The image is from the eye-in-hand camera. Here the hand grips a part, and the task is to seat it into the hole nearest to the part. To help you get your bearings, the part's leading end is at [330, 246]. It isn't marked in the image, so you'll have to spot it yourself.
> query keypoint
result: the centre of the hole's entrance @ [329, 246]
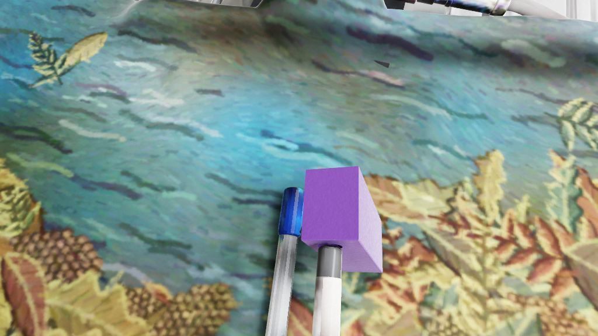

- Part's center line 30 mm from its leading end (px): [327, 312]
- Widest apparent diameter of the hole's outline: 26 px
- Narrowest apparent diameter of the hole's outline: 5 px
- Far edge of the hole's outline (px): [329, 248]
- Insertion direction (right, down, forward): [0.07, -0.91, 0.41]
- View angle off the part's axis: 79°
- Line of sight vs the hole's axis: 78°
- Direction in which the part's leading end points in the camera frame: [0.08, -0.92, 0.39]
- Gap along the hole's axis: 1.3 mm
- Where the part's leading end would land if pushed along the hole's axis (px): [330, 244]
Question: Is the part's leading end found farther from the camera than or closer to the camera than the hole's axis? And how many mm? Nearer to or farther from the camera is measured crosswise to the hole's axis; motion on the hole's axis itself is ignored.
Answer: Unclear from this view: probably between 13.0 mm closer and 2.0 mm closer. A closer look or another angle would help.
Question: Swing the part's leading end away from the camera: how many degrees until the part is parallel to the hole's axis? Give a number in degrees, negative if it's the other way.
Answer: +1
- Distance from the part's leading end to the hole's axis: 5.9 mm
